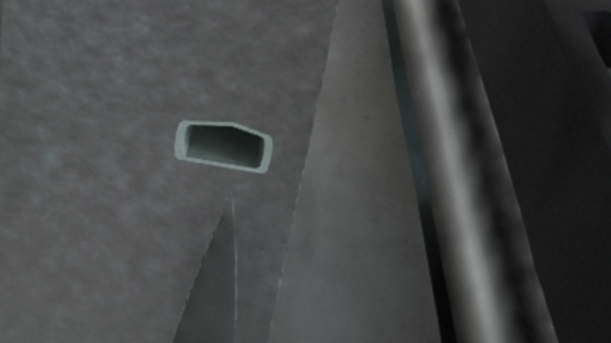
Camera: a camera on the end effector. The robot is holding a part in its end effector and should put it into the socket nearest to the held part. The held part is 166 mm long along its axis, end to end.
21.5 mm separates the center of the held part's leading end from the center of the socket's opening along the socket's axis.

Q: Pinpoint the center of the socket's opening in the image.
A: (223, 144)

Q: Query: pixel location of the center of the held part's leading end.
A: (230, 194)

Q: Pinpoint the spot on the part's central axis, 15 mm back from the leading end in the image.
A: (216, 285)

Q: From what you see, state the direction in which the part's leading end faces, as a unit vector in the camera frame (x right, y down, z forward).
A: [0.09, -0.57, 0.82]

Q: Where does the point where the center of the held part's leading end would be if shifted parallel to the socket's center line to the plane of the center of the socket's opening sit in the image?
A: (246, 98)

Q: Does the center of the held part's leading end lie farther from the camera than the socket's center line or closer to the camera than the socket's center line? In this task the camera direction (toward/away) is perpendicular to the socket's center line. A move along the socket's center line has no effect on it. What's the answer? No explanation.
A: closer

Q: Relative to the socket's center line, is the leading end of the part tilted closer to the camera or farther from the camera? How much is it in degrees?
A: 1.7° closer

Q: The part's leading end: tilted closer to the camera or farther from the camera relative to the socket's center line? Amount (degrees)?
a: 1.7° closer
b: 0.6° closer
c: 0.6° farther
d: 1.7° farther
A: a

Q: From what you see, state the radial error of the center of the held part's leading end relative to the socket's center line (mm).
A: 6.2

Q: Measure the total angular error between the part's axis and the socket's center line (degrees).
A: 1.7
